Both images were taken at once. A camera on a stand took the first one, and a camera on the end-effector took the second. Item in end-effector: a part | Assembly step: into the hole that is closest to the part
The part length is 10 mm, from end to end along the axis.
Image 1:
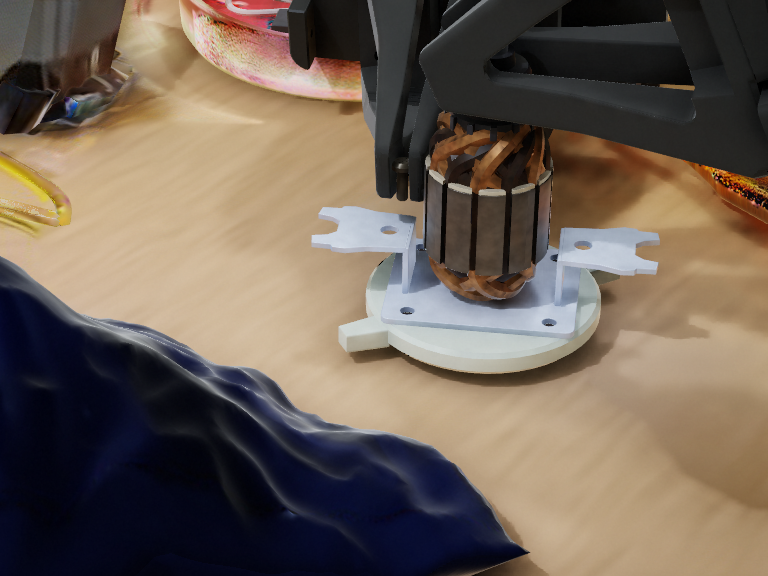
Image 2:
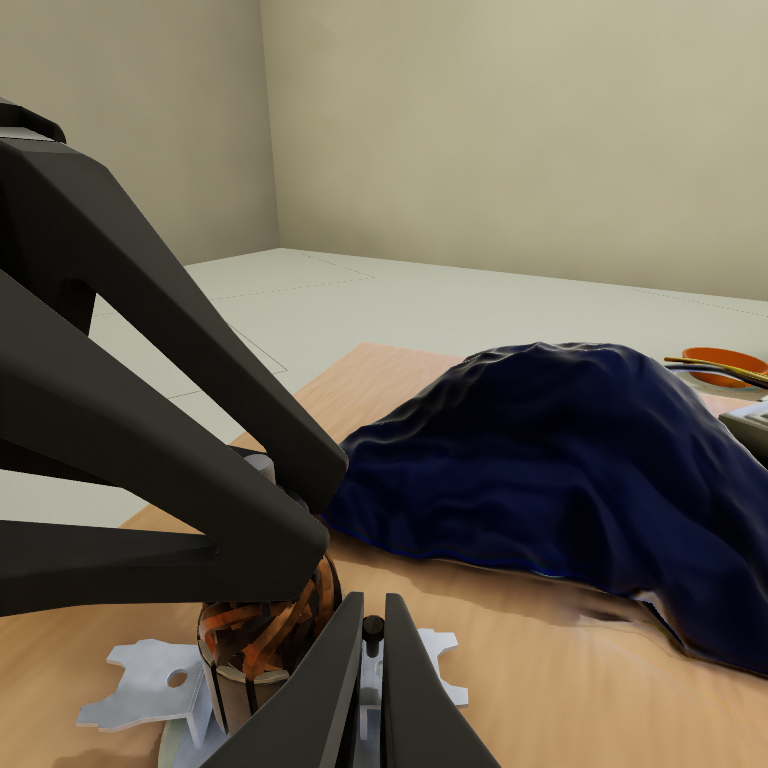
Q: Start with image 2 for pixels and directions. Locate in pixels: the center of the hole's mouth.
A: [384, 668]

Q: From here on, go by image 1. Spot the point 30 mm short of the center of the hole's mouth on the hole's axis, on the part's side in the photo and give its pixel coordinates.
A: [391, 116]

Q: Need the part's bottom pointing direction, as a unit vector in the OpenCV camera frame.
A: [-0.01, 0.89, 0.46]

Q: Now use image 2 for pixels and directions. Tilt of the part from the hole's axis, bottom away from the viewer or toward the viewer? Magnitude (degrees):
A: away, 5°

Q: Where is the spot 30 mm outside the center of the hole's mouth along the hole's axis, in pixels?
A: [386, 570]

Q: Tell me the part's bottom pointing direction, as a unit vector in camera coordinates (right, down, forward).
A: [-0.02, 0.87, 0.50]

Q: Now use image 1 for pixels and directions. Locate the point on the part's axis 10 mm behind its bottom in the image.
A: [402, 160]

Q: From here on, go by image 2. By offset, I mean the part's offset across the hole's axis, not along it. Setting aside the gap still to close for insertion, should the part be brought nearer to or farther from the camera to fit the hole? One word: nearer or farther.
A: farther

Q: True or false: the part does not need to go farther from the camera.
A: False

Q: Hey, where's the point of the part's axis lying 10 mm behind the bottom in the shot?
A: [373, 624]

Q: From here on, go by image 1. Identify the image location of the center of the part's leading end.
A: [402, 199]

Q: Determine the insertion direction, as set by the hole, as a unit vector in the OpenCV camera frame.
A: [-0.01, 0.85, 0.53]

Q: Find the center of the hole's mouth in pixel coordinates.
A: [389, 229]

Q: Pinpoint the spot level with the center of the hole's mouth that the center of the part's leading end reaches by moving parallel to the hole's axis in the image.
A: [401, 227]

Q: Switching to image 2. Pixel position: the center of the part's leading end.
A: [372, 652]

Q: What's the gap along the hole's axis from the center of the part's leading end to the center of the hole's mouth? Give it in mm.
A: 7.7 mm

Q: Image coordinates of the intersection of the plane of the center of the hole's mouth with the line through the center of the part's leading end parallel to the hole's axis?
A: [372, 675]

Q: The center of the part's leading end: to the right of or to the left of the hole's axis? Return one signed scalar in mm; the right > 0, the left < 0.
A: -2.7

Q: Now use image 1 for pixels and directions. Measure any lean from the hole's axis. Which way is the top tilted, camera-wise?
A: Away from the camera.

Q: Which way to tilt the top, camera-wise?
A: Toward the camera.
